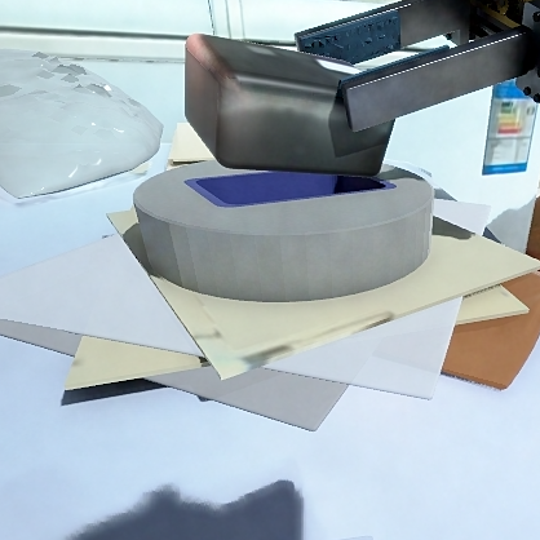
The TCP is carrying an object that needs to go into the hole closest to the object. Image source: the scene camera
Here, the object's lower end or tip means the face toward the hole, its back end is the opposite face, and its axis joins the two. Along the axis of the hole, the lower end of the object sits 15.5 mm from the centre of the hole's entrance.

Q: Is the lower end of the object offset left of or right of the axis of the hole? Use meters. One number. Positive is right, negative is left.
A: -0.0020

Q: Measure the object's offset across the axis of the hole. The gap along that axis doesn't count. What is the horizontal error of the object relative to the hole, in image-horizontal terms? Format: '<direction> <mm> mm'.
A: left 2.0 mm

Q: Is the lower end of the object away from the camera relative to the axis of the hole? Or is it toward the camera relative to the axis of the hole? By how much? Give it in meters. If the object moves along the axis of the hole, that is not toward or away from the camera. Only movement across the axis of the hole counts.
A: Unclear from this view: probably between 0.0060 m toward and 0.0050 m away. A closer look or another angle would help.

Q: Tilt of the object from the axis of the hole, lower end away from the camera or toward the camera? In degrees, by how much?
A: away, 13.1 deg

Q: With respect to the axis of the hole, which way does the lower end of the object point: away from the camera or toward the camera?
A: away

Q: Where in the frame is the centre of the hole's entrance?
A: (292, 183)

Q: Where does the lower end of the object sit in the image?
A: (286, 153)

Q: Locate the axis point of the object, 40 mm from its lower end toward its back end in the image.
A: (299, 66)

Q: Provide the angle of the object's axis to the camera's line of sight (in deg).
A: 66.2 deg

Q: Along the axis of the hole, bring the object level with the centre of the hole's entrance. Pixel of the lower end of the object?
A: (288, 185)

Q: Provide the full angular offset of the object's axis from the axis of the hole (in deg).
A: 18.3 deg
